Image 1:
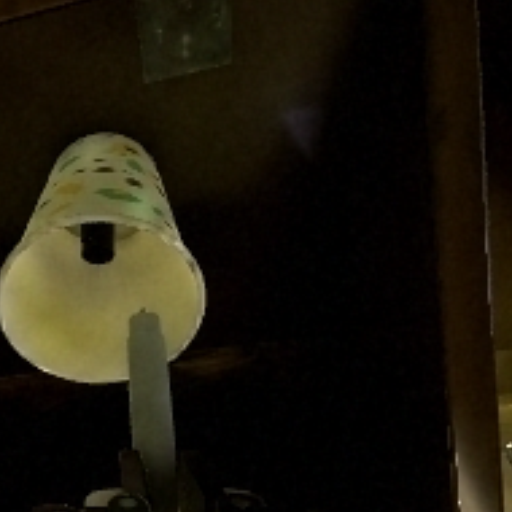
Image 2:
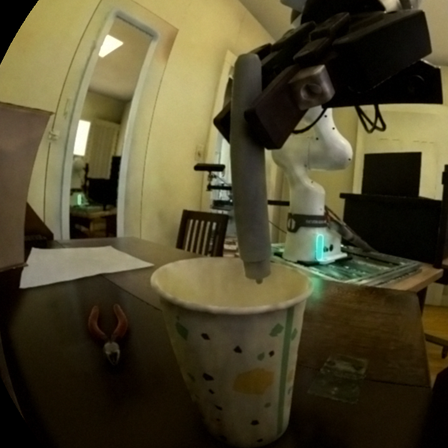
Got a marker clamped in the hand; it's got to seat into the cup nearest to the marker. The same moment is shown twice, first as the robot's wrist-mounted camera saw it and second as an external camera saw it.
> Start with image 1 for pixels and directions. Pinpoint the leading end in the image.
(143,308)

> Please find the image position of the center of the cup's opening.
(100,313)

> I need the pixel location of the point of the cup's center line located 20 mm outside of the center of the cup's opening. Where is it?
(99,346)

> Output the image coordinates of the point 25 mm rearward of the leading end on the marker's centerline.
(146,360)

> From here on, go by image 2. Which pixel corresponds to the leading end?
(259,283)

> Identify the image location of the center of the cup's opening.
(232,276)

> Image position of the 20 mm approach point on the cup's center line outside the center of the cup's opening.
(232,240)

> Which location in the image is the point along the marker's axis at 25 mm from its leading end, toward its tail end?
(253,237)

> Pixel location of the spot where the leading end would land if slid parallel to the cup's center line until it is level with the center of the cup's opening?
(259,284)

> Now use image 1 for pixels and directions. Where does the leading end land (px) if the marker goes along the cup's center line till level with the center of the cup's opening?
(143,308)

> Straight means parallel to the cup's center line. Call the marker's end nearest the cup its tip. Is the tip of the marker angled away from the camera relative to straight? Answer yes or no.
no

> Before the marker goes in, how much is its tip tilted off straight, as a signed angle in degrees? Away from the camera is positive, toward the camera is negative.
-14°

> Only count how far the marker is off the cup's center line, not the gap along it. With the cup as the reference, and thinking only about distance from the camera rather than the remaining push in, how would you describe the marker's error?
Closer to the camera than the target

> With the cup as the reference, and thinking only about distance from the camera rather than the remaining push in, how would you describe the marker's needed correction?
Further from the camera

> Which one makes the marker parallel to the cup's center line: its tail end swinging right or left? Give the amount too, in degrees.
1 degree left

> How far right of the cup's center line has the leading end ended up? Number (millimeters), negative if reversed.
18.3

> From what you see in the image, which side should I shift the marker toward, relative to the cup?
The left

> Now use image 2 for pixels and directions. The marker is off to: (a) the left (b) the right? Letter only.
b

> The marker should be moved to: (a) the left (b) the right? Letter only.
a

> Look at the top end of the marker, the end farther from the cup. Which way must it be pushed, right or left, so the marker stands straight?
Right

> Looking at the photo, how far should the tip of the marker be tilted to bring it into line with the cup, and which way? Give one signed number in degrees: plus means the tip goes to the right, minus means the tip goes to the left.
-9°
